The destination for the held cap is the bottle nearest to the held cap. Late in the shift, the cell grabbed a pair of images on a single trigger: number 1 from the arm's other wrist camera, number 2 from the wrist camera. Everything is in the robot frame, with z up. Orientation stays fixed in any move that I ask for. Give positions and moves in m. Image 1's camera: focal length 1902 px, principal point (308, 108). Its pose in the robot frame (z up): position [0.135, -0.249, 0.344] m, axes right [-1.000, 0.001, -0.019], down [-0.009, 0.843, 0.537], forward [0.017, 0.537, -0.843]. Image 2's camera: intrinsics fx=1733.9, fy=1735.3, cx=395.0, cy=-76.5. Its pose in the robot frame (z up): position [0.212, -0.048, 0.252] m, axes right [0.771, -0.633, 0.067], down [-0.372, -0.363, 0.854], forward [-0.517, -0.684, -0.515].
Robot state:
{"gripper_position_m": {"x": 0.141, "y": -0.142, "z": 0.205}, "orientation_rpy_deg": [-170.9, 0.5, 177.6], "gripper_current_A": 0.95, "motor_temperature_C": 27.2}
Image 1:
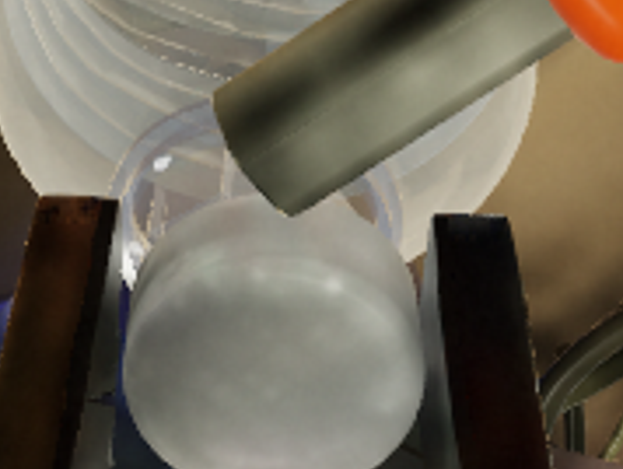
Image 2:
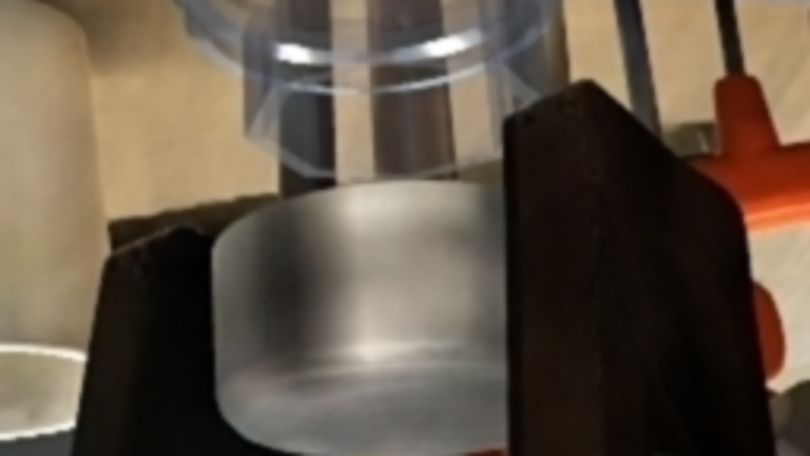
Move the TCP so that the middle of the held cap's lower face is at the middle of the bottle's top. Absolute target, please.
{"x": 0.144, "y": -0.139, "z": 0.197}
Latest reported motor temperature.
27.2 C
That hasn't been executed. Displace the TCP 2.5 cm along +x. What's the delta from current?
{"x": 0.025, "y": 0.000, "z": 0.000}
